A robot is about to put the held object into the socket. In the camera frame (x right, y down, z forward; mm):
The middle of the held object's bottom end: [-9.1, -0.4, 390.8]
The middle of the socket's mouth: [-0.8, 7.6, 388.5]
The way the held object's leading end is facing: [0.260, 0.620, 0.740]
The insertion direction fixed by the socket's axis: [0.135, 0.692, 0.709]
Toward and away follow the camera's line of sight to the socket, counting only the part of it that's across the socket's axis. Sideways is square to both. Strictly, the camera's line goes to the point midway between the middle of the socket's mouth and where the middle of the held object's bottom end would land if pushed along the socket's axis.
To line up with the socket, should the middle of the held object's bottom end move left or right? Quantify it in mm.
6 mm right
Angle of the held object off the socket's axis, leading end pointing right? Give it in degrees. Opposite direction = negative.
8
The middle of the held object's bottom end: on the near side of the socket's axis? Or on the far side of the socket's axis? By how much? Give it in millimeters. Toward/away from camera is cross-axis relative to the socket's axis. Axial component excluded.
8 mm to the far side
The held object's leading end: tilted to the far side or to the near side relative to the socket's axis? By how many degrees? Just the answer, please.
3 degrees to the far side
